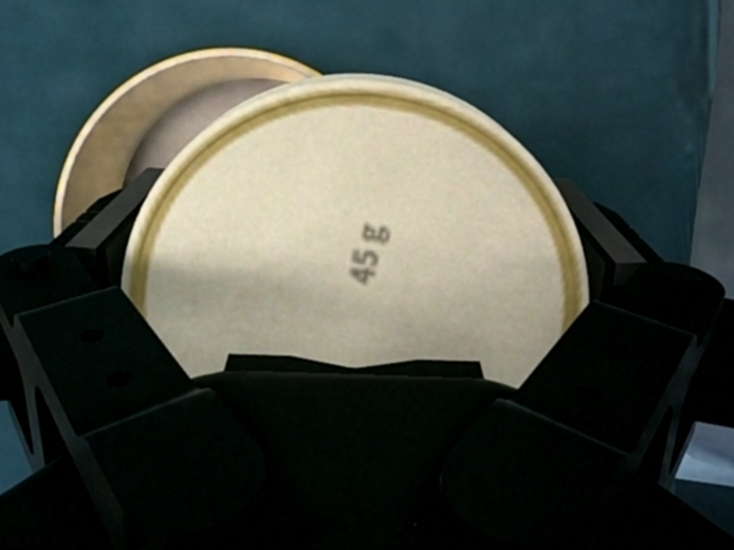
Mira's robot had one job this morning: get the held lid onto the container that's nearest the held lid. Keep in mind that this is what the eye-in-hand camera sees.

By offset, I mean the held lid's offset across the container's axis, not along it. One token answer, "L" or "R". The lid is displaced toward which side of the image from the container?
R

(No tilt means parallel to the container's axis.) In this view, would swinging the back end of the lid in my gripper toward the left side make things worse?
No

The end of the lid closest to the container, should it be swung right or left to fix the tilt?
It should be swung right.

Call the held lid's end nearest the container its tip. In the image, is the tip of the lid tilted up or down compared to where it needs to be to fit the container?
up

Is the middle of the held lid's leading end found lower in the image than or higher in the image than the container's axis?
Lower

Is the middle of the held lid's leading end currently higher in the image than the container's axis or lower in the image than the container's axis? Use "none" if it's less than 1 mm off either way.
Lower
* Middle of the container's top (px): (226, 223)
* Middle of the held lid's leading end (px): (354, 291)
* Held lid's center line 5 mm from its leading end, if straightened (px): (353, 296)
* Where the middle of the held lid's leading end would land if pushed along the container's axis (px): (358, 275)
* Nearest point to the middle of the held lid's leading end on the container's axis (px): (201, 230)
